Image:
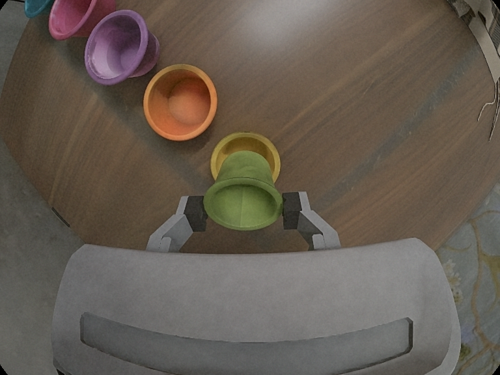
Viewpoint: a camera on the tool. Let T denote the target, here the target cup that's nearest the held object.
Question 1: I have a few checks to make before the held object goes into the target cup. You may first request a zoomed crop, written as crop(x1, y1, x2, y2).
crop(190, 120, 300, 230)
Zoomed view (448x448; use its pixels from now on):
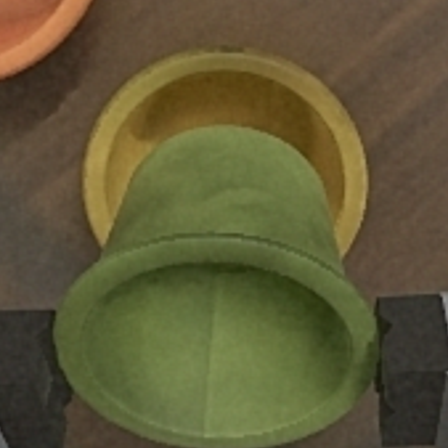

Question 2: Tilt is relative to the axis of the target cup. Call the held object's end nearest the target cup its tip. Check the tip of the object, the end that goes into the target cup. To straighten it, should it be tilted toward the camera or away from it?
Away from it
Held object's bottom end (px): (226, 204)
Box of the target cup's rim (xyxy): [104, 72, 345, 299]
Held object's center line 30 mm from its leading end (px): (218, 326)
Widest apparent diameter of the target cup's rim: 241 px
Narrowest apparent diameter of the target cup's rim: 226 px
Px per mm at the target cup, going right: 5.2
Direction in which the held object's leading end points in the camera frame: [0.02, -0.70, 0.72]
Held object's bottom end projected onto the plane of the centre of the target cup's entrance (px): (227, 189)
